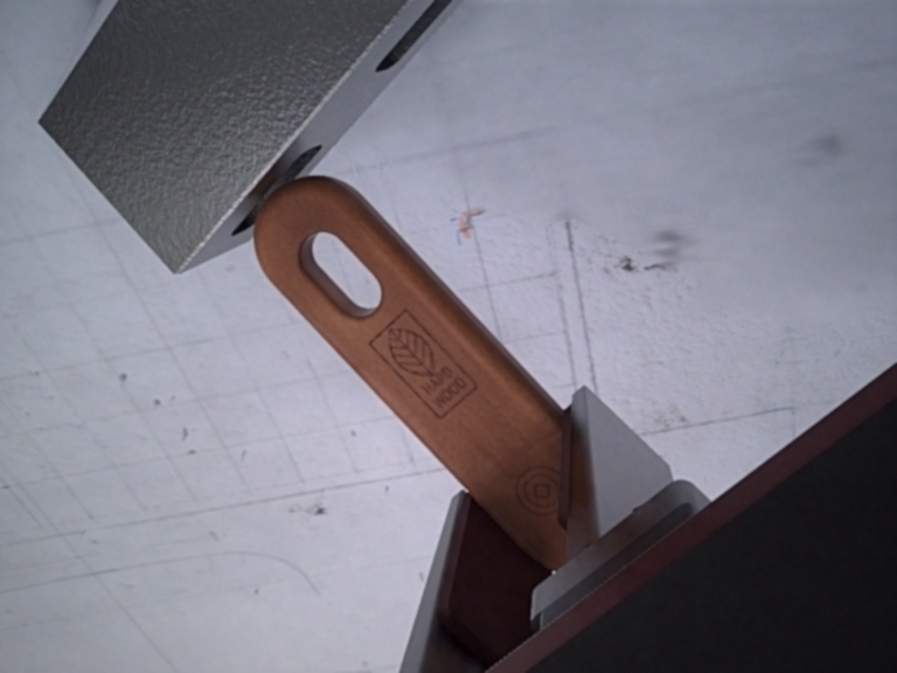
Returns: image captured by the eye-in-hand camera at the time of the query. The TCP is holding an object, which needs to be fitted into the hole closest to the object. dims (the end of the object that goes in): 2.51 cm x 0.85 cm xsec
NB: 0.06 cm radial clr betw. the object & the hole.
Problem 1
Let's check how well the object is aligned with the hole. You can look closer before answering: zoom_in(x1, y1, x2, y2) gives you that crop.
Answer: zoom_in(120, 70, 670, 620)
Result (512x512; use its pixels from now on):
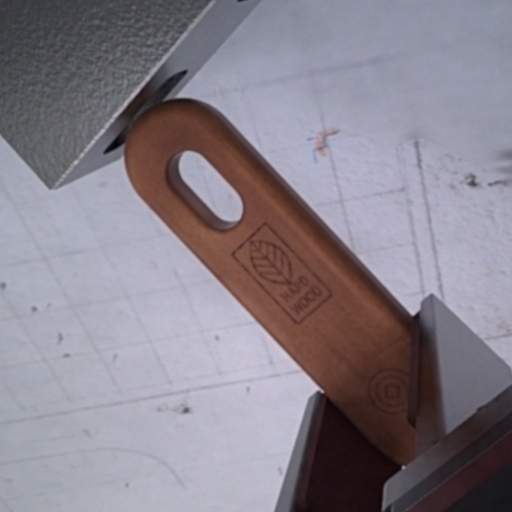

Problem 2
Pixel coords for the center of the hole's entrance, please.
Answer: [144, 113]

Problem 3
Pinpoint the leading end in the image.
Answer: [142, 114]

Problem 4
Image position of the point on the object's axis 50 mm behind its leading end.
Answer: [305, 288]

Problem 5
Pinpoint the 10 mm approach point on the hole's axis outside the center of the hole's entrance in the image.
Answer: [176, 148]

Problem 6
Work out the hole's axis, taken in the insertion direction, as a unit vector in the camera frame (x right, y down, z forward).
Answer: [-0.67, -0.75, -0.02]

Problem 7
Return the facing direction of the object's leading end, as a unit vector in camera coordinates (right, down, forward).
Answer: [-0.68, -0.73, -0.04]

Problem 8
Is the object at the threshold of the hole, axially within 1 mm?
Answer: yes

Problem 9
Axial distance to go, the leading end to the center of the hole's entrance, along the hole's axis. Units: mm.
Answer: 0.2 mm

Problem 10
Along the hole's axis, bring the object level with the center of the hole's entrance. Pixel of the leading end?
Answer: [141, 113]

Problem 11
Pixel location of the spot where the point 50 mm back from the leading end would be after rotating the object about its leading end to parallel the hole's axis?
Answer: [301, 293]

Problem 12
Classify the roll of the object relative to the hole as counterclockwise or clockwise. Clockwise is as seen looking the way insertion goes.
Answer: clockwise

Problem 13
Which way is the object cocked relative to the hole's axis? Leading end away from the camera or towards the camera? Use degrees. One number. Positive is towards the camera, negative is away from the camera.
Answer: 1

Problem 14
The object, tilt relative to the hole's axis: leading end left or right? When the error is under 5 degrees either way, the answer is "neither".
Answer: neither
